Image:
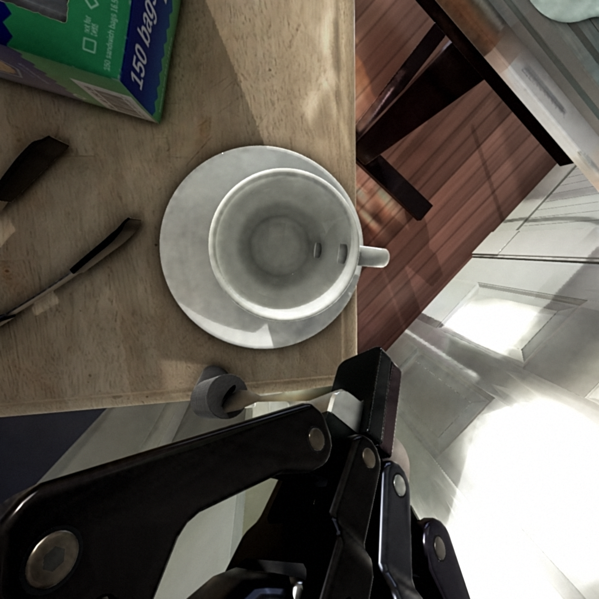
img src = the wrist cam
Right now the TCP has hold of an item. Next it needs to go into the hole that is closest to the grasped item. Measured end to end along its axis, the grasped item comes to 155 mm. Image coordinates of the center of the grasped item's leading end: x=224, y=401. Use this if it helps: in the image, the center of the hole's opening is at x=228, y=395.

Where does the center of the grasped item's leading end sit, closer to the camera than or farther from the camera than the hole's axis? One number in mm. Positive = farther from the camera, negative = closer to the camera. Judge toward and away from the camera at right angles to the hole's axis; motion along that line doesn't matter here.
-4.5
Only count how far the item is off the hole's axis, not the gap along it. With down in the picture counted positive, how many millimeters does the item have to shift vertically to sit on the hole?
-4.0 mm
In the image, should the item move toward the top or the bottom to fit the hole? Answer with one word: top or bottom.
top
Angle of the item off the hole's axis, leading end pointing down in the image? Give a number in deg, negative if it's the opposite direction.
0
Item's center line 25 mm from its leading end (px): x=236, y=400
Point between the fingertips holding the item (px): x=370, y=364
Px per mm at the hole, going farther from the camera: 1.2
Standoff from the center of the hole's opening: 3.3 mm
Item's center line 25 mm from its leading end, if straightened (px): x=236, y=400
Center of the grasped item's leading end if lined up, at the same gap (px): x=229, y=395
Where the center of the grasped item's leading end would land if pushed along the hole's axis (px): x=223, y=401
